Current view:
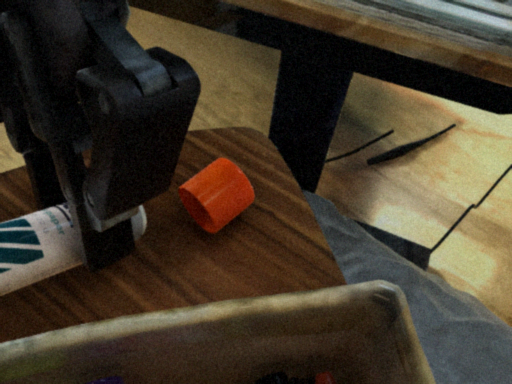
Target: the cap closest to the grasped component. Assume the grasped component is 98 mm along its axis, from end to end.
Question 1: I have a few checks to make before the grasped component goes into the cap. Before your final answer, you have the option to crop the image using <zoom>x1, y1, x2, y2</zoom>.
<zoom>0, 74, 310, 384</zoom>
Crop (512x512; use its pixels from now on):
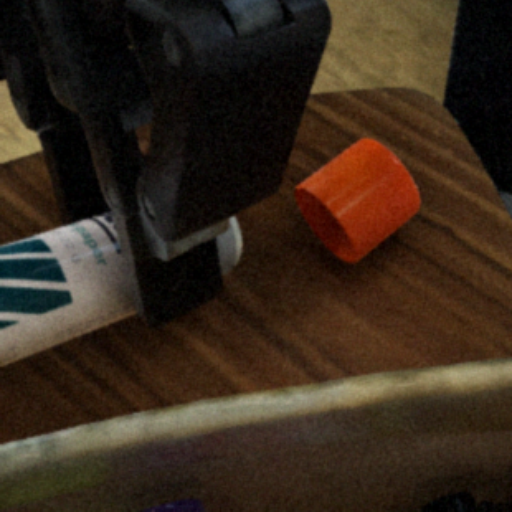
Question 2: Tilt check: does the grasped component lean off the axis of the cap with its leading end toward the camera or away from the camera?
away
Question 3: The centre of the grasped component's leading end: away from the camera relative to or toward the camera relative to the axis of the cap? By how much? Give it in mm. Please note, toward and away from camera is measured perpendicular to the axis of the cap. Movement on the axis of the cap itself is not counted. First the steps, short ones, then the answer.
Leading end at (221, 228), cap at (325, 225)
Gap along the axis ≈ 22.7 mm
Pushed straight in, it lands at (285, 180)
Its miss has a component of 4.1 px away from the camera
Scale that way ≈ 0.97 px/mm
Offset = 4.1 / 0.97 = 4.2 mm
Answer: away, 4.2 mm
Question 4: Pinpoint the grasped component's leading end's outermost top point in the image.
(204, 191)
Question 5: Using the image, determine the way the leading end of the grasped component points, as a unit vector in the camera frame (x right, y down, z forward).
[0.72, -0.28, 0.64]
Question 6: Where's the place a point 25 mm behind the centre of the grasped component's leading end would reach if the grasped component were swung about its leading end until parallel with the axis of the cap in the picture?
(145, 284)
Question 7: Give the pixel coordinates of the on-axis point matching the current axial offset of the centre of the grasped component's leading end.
(261, 275)
